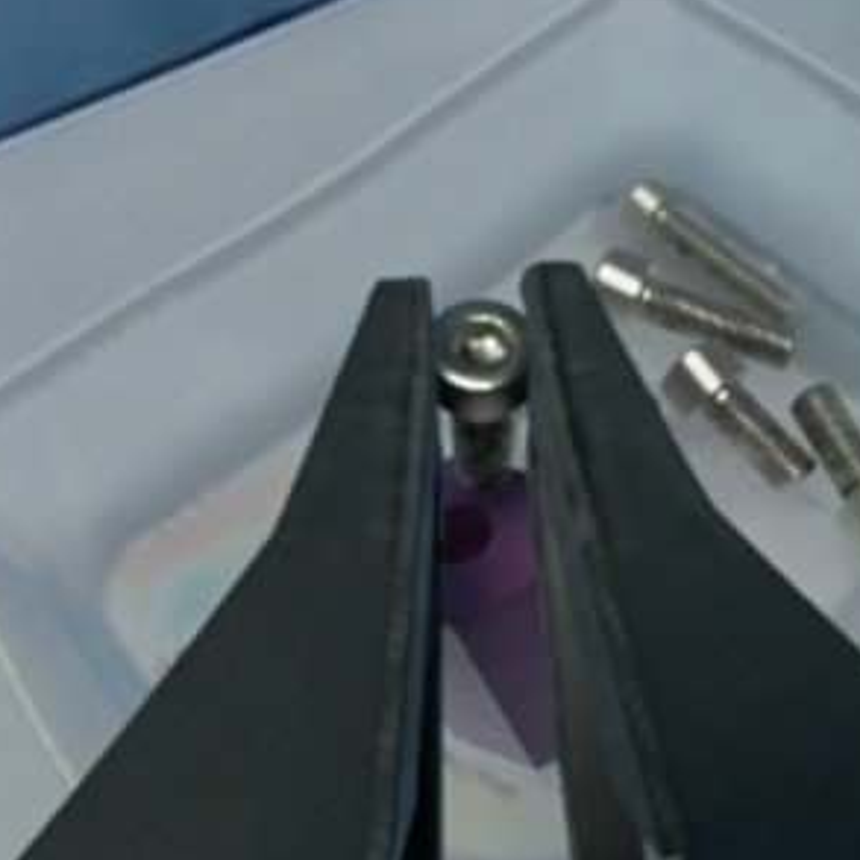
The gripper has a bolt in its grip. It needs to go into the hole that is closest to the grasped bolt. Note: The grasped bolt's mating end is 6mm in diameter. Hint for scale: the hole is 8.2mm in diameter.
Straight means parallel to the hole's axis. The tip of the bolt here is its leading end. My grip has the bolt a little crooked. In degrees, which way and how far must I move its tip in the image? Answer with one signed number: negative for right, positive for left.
-7.9°
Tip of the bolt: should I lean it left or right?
Right.
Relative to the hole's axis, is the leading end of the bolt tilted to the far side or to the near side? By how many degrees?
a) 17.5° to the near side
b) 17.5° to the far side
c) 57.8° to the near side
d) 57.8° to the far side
b
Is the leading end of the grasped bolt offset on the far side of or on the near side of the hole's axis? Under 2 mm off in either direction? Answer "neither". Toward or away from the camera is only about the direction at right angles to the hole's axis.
far side
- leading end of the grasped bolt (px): (482, 469)
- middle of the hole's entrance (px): (456, 533)
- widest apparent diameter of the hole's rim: 77 px
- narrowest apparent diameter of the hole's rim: 58 px
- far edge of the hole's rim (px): (445, 507)
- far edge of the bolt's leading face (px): (473, 446)
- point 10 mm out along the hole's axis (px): (431, 480)
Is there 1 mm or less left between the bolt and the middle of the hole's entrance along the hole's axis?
no
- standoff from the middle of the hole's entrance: 5.4 mm
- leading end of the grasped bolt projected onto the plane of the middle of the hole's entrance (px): (494, 497)
